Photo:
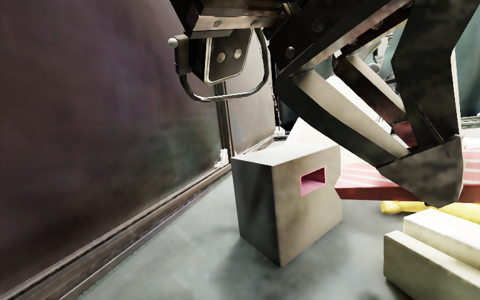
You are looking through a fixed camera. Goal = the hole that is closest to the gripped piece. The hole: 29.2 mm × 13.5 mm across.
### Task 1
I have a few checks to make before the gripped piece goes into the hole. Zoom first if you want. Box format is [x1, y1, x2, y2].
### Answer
[190, 10, 480, 300]
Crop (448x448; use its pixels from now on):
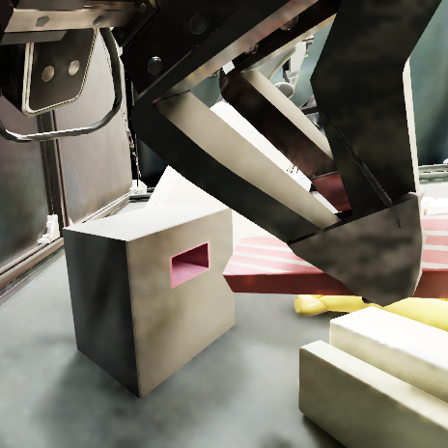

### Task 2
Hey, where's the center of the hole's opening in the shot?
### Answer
[191, 263]

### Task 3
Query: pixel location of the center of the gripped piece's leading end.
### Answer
[235, 263]

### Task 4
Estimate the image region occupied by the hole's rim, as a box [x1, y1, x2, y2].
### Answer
[171, 242, 208, 286]

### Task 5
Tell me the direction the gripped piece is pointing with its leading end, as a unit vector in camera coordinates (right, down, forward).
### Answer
[-0.55, 0.19, 0.81]

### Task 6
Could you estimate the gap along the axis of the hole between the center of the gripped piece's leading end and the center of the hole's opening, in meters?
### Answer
0.0209 m

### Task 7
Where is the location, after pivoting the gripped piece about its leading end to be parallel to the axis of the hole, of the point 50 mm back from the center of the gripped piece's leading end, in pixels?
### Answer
[428, 302]

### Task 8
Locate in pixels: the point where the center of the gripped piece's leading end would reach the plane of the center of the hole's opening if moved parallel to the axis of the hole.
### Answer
[190, 254]

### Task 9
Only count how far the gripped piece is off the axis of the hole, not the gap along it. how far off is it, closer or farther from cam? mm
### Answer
closer, 2.1 mm

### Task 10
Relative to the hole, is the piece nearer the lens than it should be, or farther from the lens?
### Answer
Nearer

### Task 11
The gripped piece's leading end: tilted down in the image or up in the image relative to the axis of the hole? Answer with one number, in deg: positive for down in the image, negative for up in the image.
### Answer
14.4

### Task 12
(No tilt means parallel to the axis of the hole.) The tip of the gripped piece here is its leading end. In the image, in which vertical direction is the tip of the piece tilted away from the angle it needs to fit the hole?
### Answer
Down

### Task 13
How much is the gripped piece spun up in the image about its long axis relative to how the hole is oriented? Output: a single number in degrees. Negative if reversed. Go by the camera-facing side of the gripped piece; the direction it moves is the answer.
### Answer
-22.7

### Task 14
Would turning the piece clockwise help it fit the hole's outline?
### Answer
Yes.

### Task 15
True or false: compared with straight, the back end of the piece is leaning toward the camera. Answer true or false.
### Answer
true

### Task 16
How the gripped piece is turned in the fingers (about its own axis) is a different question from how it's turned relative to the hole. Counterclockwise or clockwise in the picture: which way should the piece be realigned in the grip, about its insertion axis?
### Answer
clockwise

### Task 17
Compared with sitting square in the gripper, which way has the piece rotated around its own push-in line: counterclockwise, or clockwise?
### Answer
It has rotated counterclockwise, by 7.6 degrees.
